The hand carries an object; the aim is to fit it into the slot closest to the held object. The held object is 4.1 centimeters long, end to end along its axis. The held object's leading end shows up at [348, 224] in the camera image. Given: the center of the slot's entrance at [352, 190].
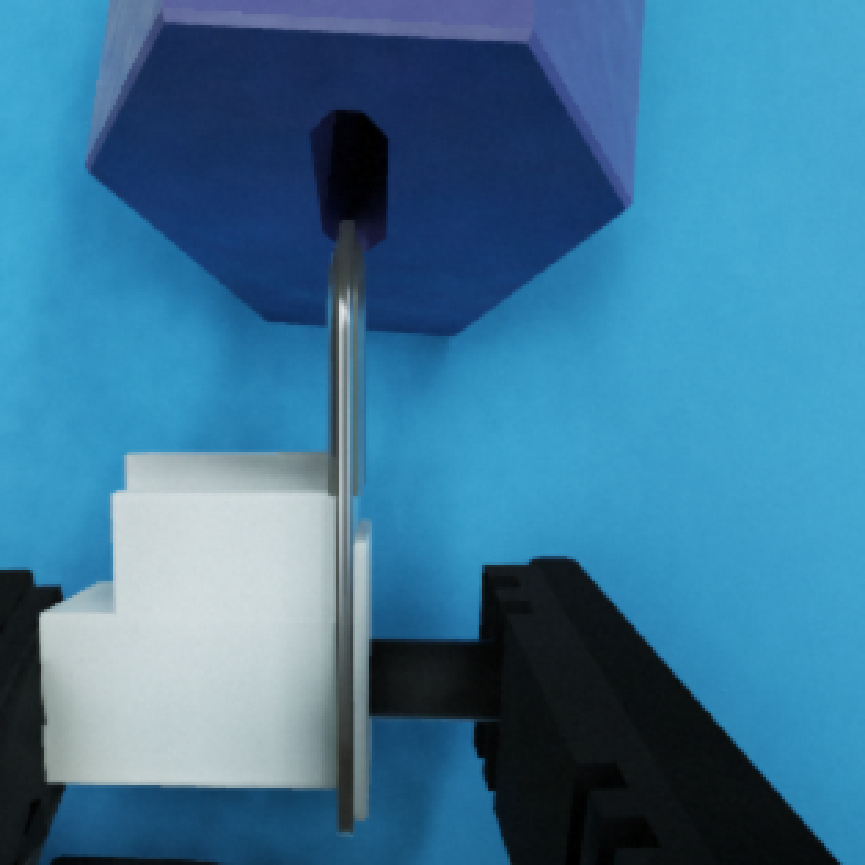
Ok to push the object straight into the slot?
Not yet. Tilt the object's back end 6.3 degrees to the left and 12.9 degrees nearer to the camera, pivoting on its leading end. Move the object 2.4 mm further from the camera. Then push it straight in.
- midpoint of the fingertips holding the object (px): [285, 659]
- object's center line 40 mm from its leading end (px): [349, 778]
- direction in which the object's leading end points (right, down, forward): [0.00, -1.00, -0.09]
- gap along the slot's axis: 3.8 mm
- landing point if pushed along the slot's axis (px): [353, 174]
